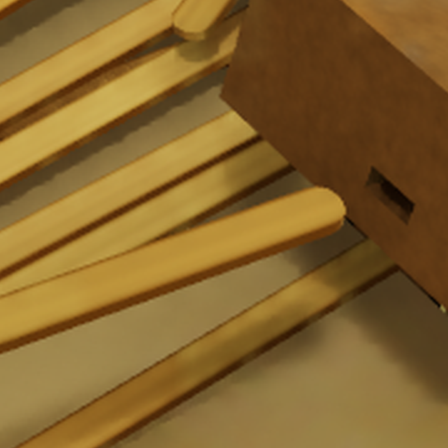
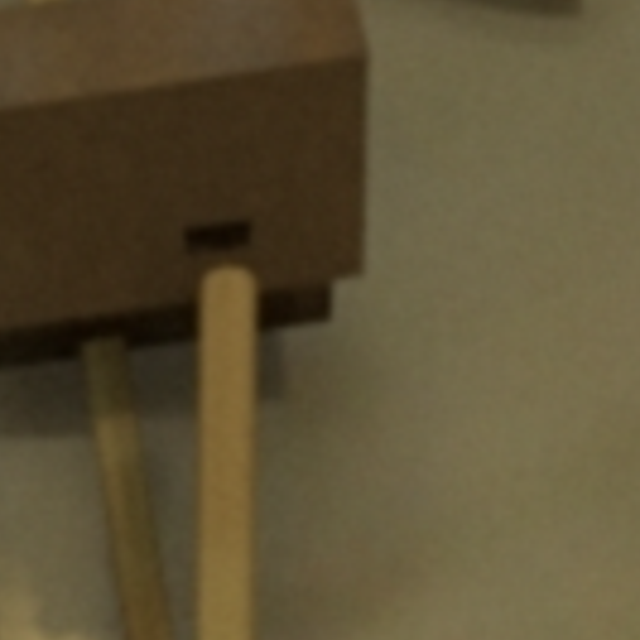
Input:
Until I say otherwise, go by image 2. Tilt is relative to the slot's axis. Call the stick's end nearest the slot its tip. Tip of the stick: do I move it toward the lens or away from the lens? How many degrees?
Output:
Away from the lens, 12.8°

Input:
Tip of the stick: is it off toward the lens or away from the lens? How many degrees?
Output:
Toward the lens, 12.8°

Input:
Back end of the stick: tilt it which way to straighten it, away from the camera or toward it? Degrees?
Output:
Toward the camera, 12.8°

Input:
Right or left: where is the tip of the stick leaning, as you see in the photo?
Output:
right

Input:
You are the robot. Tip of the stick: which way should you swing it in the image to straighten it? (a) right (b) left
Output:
b

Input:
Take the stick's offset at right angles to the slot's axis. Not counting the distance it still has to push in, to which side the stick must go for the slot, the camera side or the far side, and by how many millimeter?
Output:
To the far side, 1.0 mm.

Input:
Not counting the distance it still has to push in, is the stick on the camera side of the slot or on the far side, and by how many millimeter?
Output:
On the camera side, 1.0 mm.
